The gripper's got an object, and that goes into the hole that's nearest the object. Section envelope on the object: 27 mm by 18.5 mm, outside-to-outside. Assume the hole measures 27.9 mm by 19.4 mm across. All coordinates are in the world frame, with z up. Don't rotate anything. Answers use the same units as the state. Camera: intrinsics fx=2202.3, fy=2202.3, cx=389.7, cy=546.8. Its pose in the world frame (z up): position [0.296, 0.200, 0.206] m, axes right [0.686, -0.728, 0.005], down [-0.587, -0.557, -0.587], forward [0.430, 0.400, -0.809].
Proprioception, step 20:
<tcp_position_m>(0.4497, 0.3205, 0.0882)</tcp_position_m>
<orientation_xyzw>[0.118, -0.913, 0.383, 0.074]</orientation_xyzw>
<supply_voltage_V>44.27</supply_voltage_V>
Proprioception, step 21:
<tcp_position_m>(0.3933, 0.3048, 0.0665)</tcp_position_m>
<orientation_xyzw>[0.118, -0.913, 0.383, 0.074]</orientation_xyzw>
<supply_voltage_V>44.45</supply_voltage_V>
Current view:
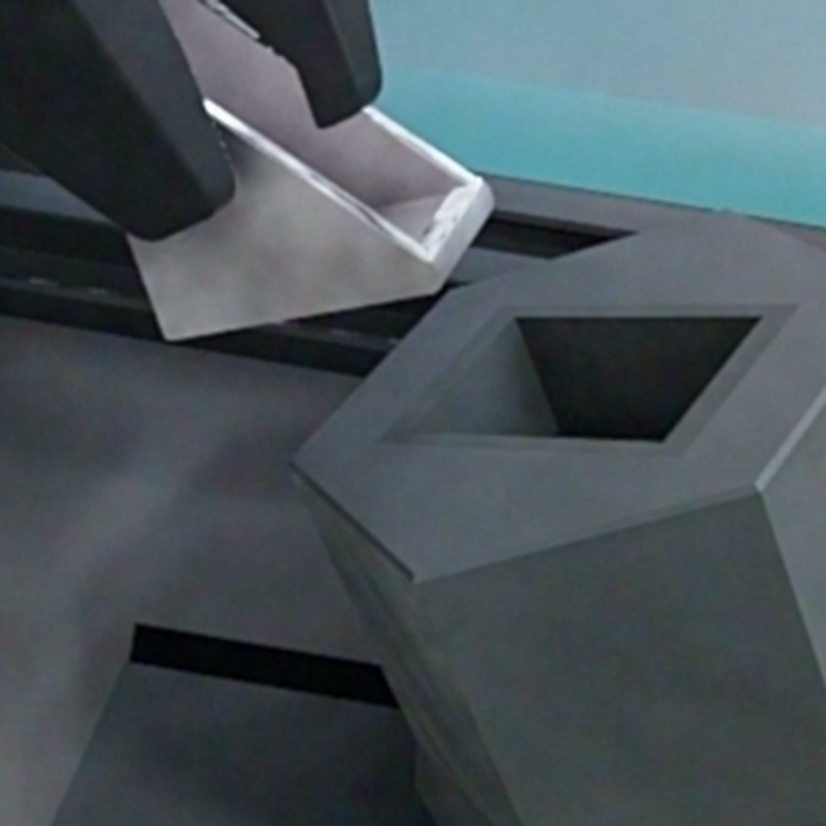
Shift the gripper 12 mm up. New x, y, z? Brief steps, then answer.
Now at (0.3933, 0.3048, 0.0665)
Move by (0.0000, 0.0000, 0.0120)
x: 0.3933 + 0.0000 = 0.3933
y: 0.3048 + 0.0000 = 0.3048
z: 0.0665 + 0.0120 = 0.0785
Answer: (0.3933, 0.3048, 0.0785)
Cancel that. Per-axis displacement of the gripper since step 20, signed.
(-0.0564, -0.0157, -0.0217)
